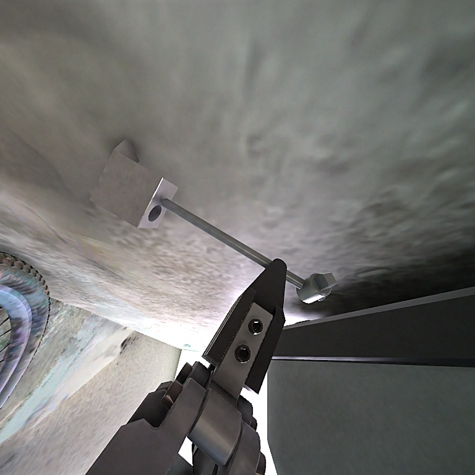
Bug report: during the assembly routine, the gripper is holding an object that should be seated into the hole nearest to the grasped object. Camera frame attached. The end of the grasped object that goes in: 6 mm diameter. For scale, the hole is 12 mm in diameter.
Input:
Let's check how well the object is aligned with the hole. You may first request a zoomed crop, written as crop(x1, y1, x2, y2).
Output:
crop(120, 150, 220, 250)
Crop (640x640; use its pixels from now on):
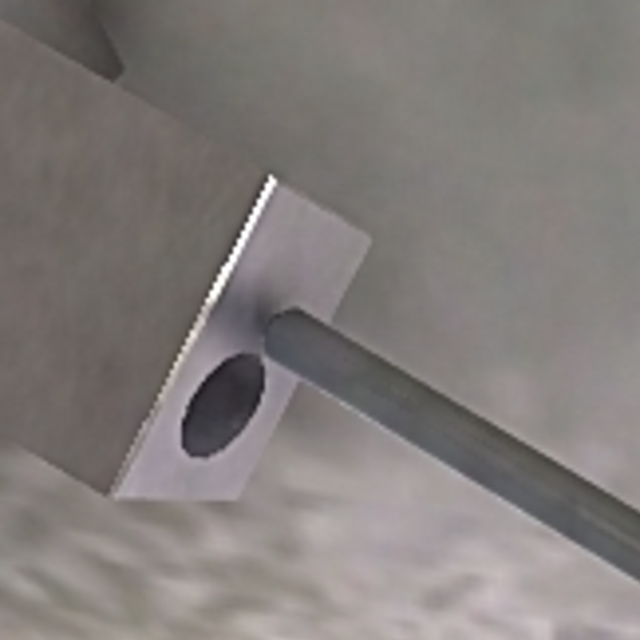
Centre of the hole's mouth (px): (224, 406)
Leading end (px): (276, 328)
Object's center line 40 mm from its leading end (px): (612, 530)
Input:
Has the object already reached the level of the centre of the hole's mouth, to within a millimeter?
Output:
Yes
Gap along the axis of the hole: 0.4 mm
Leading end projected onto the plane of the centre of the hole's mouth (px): (272, 326)
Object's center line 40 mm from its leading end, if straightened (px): (621, 528)
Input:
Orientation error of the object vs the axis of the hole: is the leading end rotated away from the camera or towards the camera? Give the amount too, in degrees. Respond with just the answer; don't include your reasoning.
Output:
Away, 5°
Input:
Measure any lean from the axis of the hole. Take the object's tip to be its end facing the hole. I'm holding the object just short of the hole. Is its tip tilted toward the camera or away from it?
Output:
Away from the camera.
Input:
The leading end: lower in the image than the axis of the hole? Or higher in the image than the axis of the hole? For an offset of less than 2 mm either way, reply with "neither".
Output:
Higher
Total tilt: 5°
